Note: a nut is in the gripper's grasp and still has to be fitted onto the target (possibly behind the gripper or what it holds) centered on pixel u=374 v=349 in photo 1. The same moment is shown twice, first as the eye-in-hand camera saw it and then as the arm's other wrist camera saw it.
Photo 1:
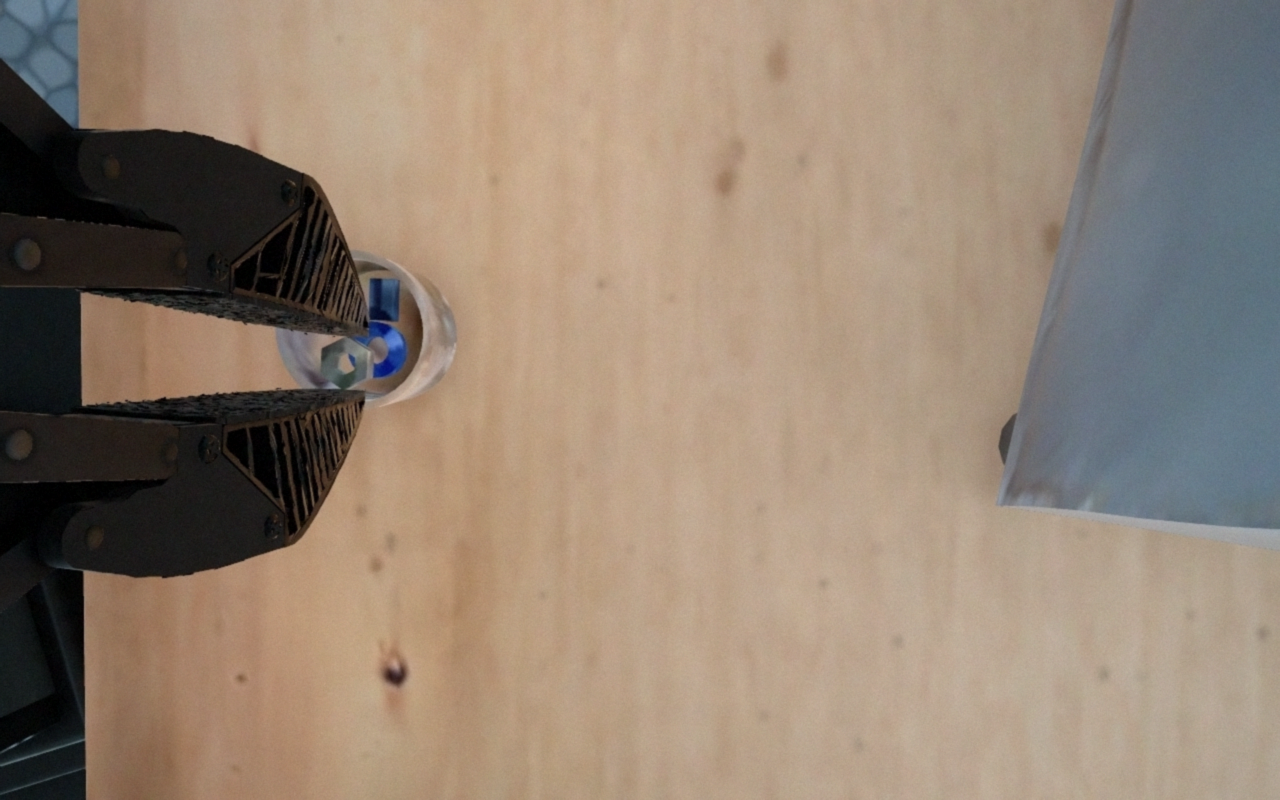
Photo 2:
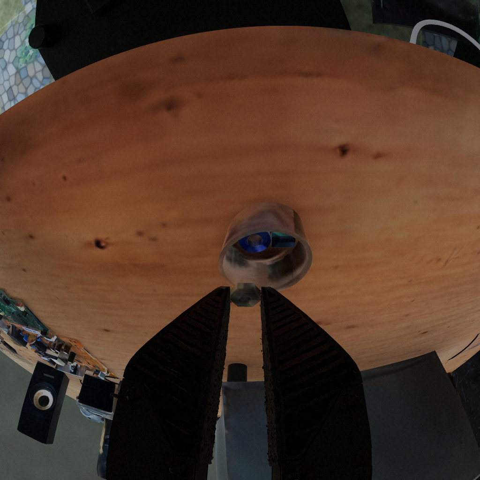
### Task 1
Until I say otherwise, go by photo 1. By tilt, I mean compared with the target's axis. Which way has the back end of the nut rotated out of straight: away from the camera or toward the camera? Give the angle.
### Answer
Toward the camera, 5°

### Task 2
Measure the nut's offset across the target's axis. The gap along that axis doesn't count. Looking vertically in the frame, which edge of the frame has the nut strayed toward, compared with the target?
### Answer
The bottom edge

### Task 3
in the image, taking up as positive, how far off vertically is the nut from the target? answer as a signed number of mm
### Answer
-4.3 mm

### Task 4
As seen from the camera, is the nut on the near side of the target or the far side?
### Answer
near
